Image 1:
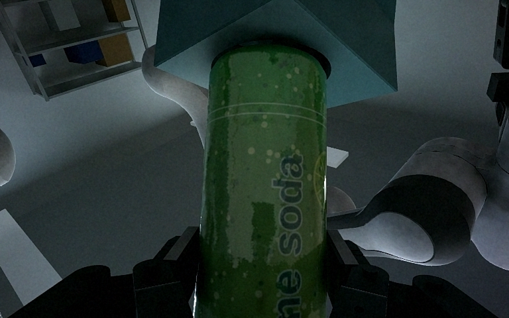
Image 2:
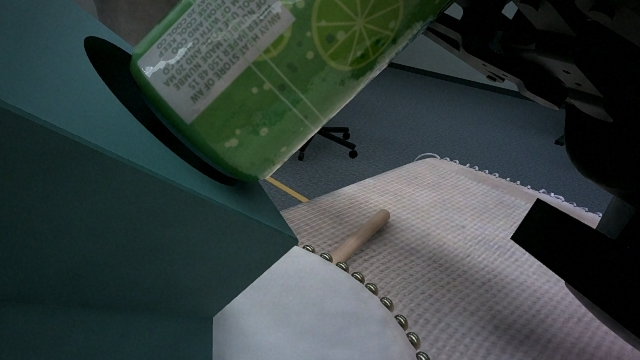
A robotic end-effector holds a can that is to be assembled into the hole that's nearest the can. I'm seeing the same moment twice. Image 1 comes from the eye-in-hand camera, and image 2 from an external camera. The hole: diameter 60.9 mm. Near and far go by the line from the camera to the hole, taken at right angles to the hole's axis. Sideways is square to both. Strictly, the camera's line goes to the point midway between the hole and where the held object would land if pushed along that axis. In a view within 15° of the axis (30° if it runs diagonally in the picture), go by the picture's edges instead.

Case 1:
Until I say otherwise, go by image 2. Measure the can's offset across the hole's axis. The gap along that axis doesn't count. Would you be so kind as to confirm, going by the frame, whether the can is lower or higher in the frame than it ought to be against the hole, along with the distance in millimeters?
Lower, 7.5 mm
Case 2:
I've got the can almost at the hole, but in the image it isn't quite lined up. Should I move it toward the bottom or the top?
top
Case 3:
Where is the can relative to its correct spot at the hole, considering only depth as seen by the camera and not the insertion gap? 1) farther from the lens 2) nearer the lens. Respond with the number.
1
